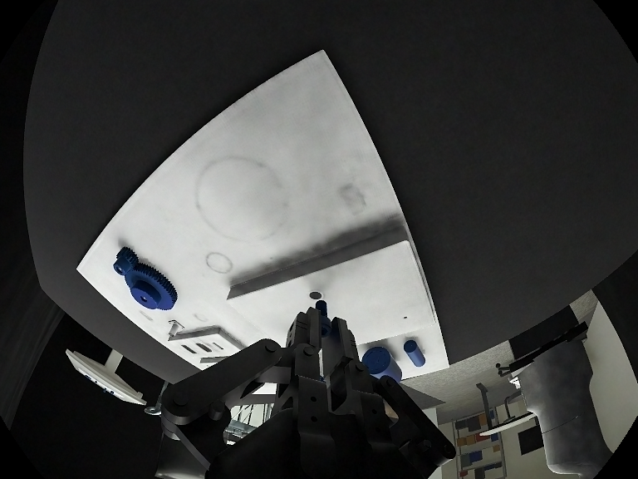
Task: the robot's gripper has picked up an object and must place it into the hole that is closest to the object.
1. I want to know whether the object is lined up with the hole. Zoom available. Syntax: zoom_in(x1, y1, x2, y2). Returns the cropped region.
zoom_in(260, 280, 360, 380)
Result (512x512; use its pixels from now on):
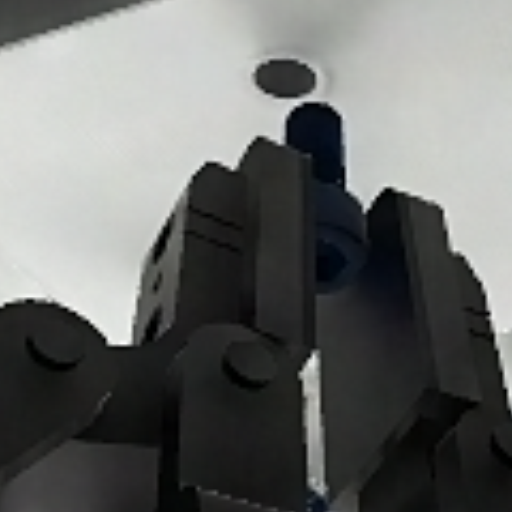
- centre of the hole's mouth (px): (284, 79)
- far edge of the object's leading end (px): (311, 145)
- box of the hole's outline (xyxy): [253, 59, 316, 98]
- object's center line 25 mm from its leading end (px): (315, 244)
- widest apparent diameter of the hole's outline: 63 px
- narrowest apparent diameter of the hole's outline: 39 px
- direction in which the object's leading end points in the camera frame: [0.00, -0.39, 0.92]
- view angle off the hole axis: 51°
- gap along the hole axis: 7.1 mm
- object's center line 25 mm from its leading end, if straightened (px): (300, 277)
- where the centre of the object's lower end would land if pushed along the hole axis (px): (316, 83)
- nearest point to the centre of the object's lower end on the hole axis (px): (280, 118)
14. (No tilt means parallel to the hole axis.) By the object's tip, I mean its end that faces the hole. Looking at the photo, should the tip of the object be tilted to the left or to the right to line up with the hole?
To the right.
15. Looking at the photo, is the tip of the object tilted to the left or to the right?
To the left.
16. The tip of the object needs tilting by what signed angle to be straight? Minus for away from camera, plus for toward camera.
+16°
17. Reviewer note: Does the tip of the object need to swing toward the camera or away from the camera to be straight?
The tip needs to swing 16° toward the camera.
